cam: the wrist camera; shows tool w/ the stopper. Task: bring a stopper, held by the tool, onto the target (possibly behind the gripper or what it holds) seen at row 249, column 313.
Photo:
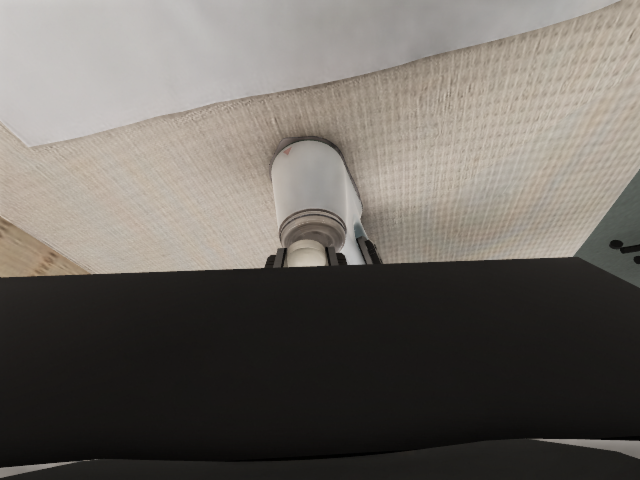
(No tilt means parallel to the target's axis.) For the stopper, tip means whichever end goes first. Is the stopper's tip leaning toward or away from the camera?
It's leaning away from the camera.
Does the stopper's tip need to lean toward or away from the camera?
It needs to lean toward the camera.
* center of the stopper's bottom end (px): [306, 253]
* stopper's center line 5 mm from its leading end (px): [306, 258]
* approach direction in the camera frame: [-0.06, -0.74, 0.67]
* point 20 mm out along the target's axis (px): [315, 270]
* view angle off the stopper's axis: 46°
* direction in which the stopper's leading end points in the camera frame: [-0.05, -0.68, 0.73]
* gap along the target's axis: 4.2 mm
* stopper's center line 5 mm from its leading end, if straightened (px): [306, 258]
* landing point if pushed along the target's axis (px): [306, 249]
